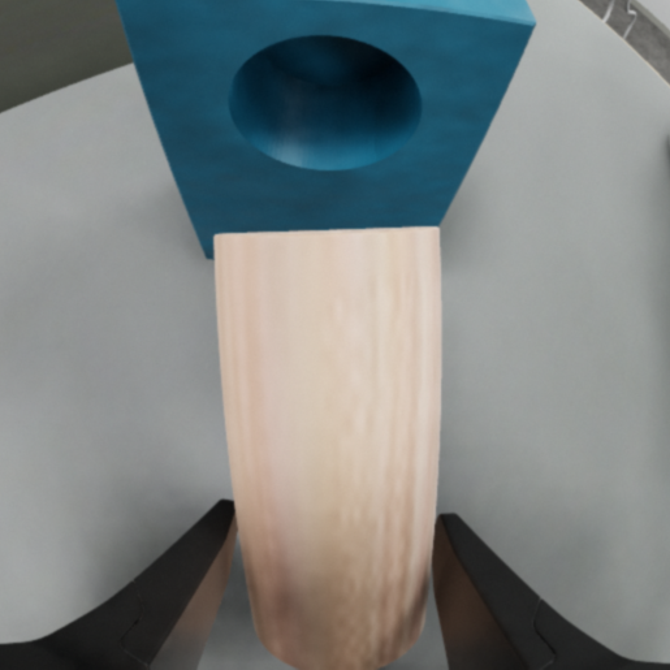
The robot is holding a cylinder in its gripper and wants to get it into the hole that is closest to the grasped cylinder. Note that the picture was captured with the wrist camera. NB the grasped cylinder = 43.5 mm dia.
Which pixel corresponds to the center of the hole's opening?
[324, 113]
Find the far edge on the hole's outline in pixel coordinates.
[321, 170]
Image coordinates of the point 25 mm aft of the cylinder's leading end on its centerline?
[330, 355]
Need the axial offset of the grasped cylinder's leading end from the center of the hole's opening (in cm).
3.0
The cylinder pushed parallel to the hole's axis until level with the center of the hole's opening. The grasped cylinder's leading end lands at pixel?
[332, 117]
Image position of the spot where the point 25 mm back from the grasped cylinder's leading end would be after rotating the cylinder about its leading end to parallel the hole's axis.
[319, 357]
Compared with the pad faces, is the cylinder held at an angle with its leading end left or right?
left
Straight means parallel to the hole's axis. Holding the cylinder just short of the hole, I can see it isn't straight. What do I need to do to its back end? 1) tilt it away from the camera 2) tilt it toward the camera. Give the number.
2
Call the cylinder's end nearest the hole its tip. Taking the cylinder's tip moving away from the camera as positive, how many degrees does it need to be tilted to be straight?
29°
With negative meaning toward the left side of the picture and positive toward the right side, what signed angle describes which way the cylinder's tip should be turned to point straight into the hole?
+5°
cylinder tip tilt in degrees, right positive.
-5
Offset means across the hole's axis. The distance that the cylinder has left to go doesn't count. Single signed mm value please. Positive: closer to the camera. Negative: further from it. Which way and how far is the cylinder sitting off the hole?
-1
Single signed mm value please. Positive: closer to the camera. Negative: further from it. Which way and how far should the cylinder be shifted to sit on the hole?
1
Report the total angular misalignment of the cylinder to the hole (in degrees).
29
